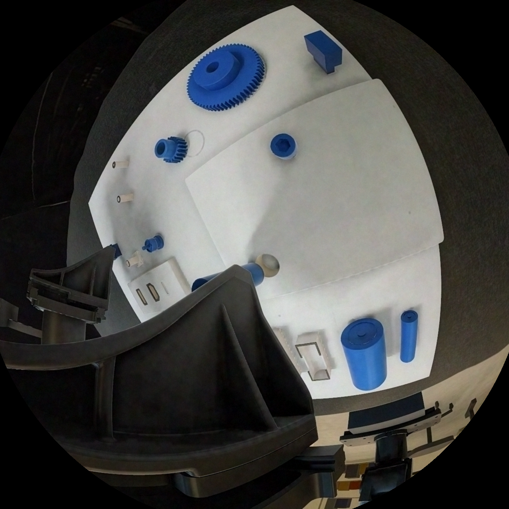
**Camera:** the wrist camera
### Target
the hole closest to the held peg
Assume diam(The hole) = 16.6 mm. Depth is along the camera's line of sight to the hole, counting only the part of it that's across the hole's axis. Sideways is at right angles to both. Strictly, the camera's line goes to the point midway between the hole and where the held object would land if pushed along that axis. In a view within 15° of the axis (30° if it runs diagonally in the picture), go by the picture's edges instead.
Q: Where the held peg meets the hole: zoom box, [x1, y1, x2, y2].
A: [210, 220, 310, 320]
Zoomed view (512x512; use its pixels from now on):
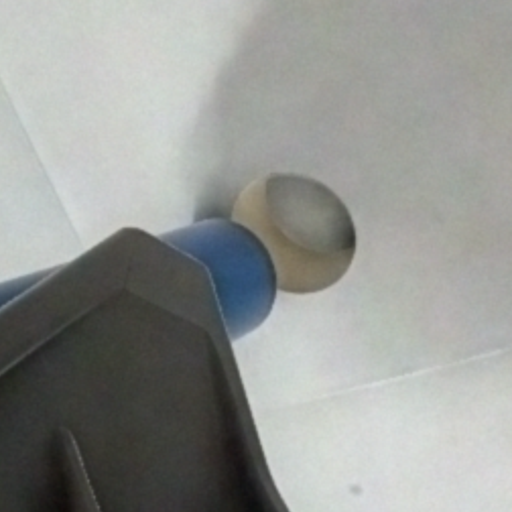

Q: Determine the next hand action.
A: Tilt the held peg's back end 13° right and 6° to the far side, pivoting on its leading end. Move the held peg 3.3 mm right and 9.5 mm to the near side. Then guide it straight in.
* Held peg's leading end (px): [223, 278]
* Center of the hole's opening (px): [292, 235]
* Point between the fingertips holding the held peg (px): [101, 286]
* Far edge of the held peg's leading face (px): [189, 317]
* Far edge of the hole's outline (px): [256, 277]
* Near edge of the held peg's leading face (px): [259, 236]
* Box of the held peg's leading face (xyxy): [171, 218, 278, 336]
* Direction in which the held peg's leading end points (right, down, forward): [0.47, -0.11, 0.88]
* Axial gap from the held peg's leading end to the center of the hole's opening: 3.6 mm
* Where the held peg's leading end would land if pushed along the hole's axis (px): [233, 266]
